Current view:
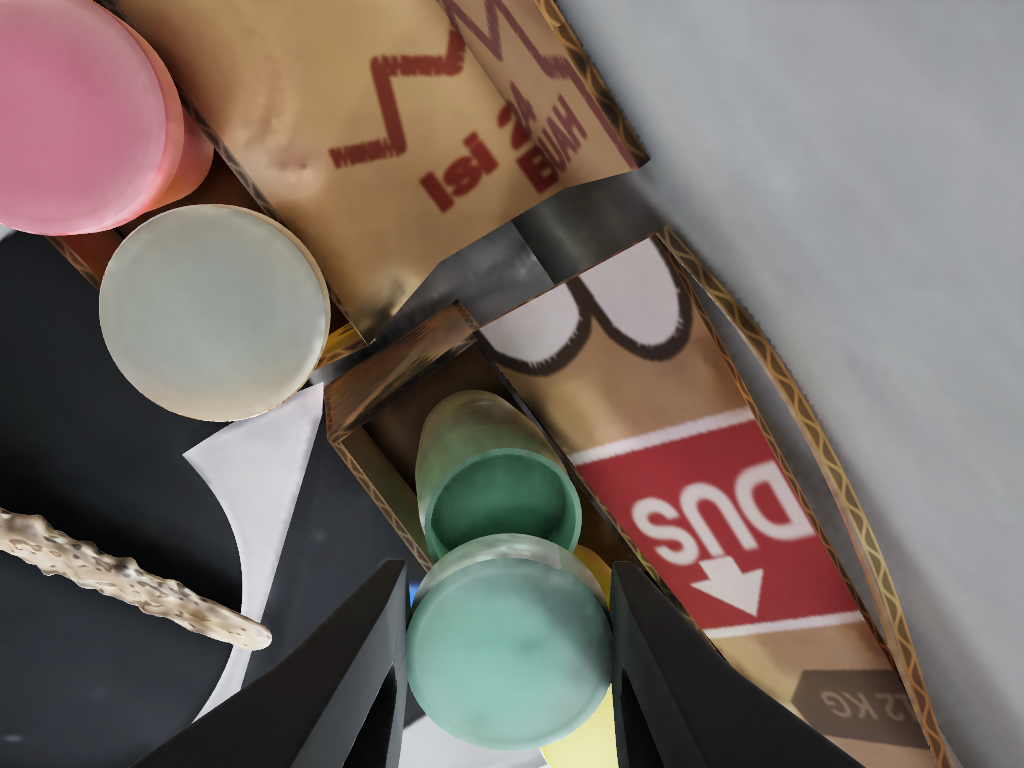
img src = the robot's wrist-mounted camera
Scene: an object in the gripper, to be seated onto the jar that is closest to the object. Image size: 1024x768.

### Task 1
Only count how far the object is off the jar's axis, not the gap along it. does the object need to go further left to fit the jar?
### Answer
no

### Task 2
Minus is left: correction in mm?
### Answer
4.3 mm

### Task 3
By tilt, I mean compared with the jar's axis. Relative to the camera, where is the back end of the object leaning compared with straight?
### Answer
Toward the camera

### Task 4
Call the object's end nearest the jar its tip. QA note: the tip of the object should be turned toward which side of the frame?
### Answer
Left

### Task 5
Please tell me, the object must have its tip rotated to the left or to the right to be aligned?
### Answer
To the left.

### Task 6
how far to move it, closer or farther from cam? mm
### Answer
closer, 13.1 mm

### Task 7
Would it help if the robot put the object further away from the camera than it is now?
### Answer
No
